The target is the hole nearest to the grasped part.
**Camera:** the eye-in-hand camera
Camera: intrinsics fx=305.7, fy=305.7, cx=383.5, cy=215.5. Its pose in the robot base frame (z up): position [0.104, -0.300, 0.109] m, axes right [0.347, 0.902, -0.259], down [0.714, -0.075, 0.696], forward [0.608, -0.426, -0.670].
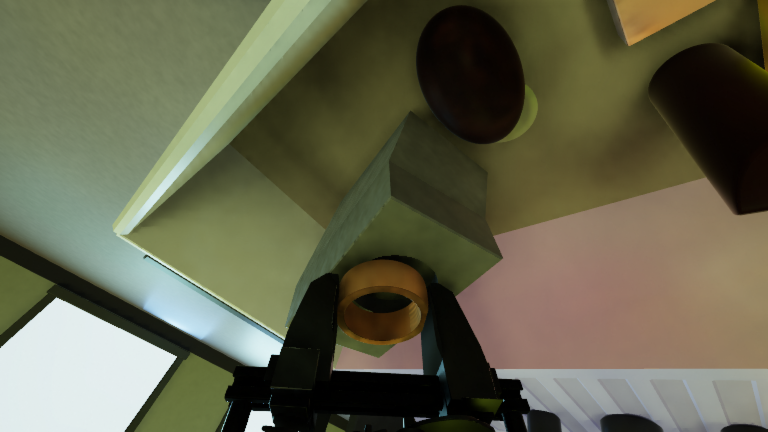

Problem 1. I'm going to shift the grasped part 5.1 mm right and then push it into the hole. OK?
Yes. It's already straight, so go ahead.
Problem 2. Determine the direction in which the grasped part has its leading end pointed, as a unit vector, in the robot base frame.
[0.08, -0.31, -0.95]
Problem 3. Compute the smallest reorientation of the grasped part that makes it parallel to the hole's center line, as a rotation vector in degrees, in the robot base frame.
[0, 2, -1]
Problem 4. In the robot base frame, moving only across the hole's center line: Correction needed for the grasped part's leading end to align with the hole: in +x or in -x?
+x
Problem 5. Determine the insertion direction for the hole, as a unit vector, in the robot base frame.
[0.05, -0.31, -0.95]
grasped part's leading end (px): (382, 290)
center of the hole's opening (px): (393, 287)
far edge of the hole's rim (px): (393, 314)
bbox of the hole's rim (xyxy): [348, 255, 438, 314]
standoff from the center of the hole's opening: 1.9 mm
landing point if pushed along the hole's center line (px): (382, 287)
